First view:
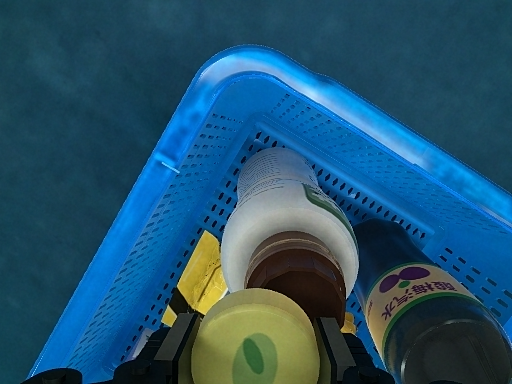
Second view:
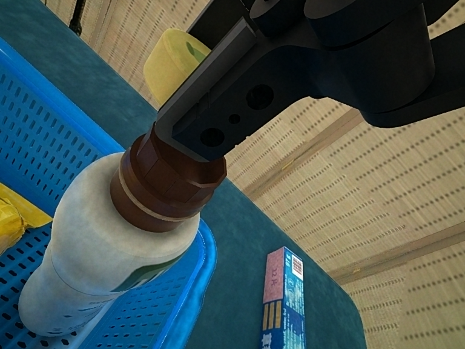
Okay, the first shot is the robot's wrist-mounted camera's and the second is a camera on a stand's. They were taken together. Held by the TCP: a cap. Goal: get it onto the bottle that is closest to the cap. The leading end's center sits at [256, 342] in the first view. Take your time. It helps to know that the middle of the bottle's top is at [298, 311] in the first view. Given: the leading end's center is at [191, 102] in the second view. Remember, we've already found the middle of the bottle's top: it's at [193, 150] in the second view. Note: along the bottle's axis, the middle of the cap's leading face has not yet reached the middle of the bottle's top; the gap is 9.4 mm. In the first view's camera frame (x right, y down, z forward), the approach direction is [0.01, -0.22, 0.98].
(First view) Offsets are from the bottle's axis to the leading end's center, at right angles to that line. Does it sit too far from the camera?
Yes.
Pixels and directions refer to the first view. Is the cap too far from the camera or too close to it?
Too far from the camera, by 5.6 mm.
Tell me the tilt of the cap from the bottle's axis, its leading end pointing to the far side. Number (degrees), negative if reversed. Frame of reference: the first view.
+4
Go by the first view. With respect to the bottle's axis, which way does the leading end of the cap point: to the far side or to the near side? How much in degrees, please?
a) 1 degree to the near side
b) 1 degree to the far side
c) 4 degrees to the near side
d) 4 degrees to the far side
d
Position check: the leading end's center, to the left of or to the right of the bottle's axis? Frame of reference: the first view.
left
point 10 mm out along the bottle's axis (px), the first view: [301, 325]
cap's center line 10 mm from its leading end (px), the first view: [255, 358]
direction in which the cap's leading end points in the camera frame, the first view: [0.03, -0.16, 0.99]
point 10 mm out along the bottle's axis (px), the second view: [207, 133]
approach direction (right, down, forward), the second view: [-0.63, 0.55, 0.55]
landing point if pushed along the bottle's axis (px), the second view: [178, 118]
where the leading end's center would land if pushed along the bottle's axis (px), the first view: [256, 328]
